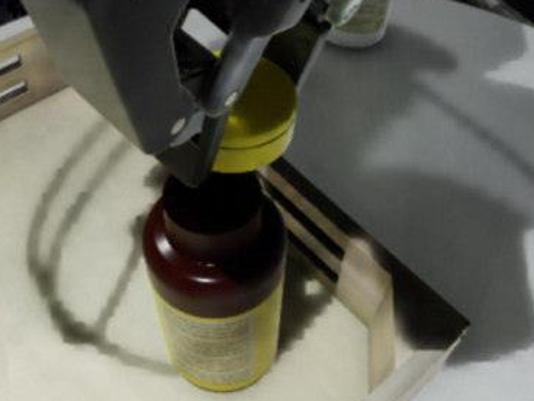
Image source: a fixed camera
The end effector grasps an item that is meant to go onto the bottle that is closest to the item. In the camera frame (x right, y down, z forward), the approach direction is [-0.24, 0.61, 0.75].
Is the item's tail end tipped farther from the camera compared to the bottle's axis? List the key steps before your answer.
Lower end at (229, 124)
10 mm back along its center line: (232, 100)
If it were straight, that would be at (230, 99)
The difference has a component of 1.2 px closer to the camera
At about 2.14 px/mm, that's 1.2 / 2.14 = 0.6 mm
Its tail end leans asin(0.6 / 10) = 3° that way, so its lower end points farther from the camera
So: No

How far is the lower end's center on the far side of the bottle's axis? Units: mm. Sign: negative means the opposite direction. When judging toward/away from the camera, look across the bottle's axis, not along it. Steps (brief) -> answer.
Lower end at (229, 124), bottle at (212, 193)
Gap along the axis ≈ 14.6 mm
Pushed straight on, it lands at (229, 156)
Its miss has a component of 36.5 px farther from the camera
Scale that way ≈ 2.3 px/mm
Offset = 36.5 / 2.3 = 15.9 mm
So: 15.9

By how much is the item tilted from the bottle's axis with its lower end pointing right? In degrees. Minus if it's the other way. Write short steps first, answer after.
Lower end at (229, 124)
10 mm back along its center line: (232, 100)
If it were straight, that would be at (230, 99)
The difference has a component of 2.1 px right
At about 3.29 px/mm, that's 2.1 / 3.29 = 0.6 mm
Its tail end leans asin(0.6 / 10) = 3° that way, so its lower end points left
So: -3

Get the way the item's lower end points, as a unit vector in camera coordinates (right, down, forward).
[-0.31, 0.57, 0.76]

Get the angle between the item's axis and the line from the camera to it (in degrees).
45
